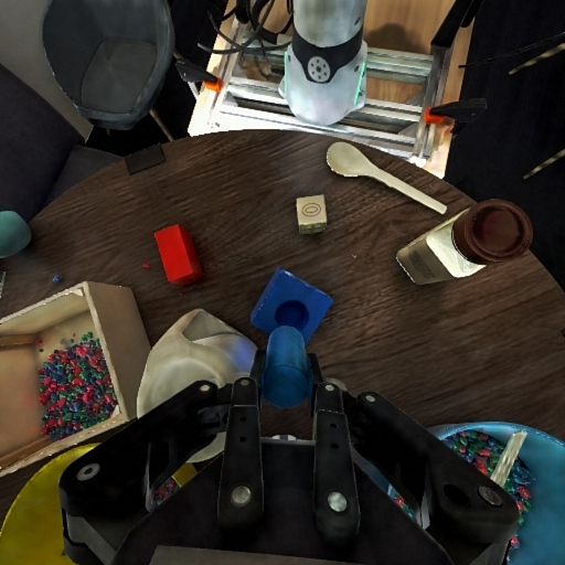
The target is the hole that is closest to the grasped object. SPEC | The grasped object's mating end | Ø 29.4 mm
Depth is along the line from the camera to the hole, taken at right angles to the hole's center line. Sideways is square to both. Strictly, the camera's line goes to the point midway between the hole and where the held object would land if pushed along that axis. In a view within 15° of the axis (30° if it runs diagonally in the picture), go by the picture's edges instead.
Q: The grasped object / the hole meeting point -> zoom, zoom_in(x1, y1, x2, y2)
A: zoom_in(200, 250, 360, 410)
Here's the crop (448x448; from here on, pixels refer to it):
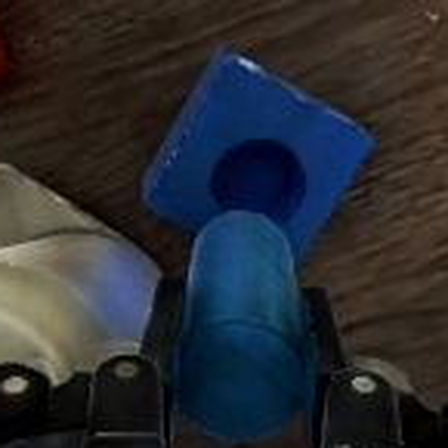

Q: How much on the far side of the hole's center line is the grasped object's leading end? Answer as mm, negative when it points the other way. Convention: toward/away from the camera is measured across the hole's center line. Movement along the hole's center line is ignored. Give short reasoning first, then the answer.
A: Leading end at [242, 256], hole at [258, 186]
Gap along the axis ≈ 22.4 mm
Pushed straight in, it lands at [232, 226]
Its miss has a component of 28.3 px away from the camera
Scale that way ≈ 2.85 px/mm
Offset = 28.3 / 2.85 = 9.9 mm
Answer: 9.9

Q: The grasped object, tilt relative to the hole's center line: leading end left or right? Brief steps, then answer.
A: Leading end at [242, 256]
50 mm back along its center line: [239, 356]
If it were straight, that would be at [271, 351]
The difference has a component of 31.9 px left
At about 4.43 px/mm, that's 31.9 / 4.43 = 7.2 mm
Its rear end leans asin(7.2 / 50) = 8° that way, so its leading end points right
Answer: Right
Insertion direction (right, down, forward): [-0.12, -0.19, 0.97]
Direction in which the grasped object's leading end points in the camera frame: [0.03, -0.21, 0.98]
